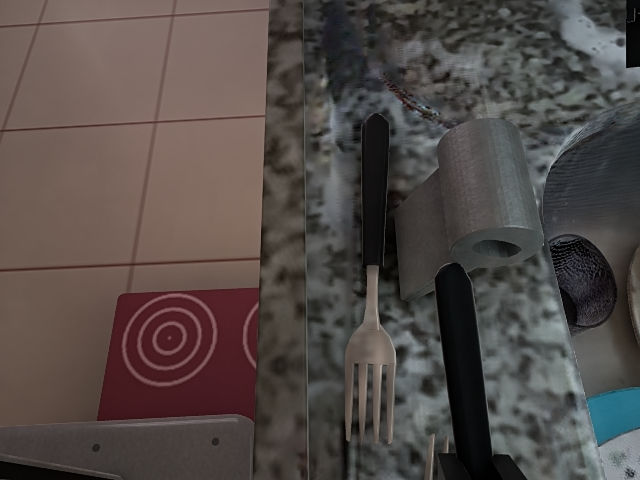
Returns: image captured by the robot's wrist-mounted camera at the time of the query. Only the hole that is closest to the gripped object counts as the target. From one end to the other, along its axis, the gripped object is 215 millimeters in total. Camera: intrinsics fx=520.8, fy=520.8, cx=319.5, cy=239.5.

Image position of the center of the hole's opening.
[496, 248]

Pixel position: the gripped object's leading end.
[451, 267]

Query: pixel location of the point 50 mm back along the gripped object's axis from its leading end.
[467, 394]

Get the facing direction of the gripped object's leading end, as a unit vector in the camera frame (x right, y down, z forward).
[0.00, -0.88, 0.47]

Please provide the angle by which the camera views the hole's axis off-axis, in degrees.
64 degrees

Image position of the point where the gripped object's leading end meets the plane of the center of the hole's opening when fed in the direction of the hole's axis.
[449, 251]

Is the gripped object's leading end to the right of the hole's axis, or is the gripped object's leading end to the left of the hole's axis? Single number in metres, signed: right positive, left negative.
-0.0184

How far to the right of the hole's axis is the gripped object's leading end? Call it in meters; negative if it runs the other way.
-0.0184

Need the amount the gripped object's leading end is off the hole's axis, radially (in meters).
0.0188 m
